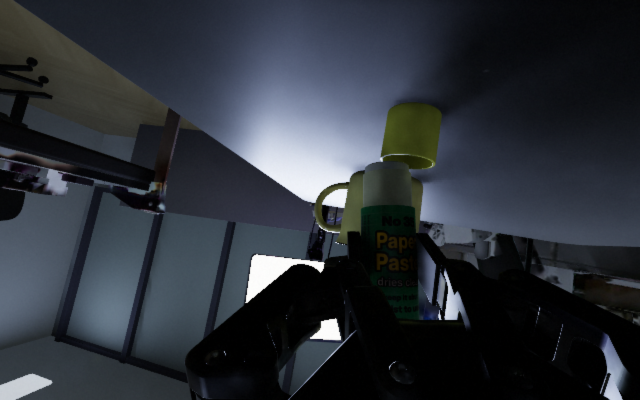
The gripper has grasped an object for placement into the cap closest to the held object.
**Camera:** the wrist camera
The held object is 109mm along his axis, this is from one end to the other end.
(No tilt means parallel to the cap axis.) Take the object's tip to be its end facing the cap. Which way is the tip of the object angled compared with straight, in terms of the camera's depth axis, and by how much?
Away from the camera, 2°
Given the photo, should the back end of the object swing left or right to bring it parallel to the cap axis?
left
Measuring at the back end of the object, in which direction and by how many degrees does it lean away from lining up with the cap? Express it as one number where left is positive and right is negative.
-10°
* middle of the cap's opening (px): [407, 162]
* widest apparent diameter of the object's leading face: 44 px
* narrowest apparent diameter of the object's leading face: 12 px
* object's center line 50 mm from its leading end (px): [388, 254]
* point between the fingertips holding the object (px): [385, 248]
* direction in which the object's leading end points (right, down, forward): [0.02, -0.98, 0.18]
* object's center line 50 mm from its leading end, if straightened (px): [373, 253]
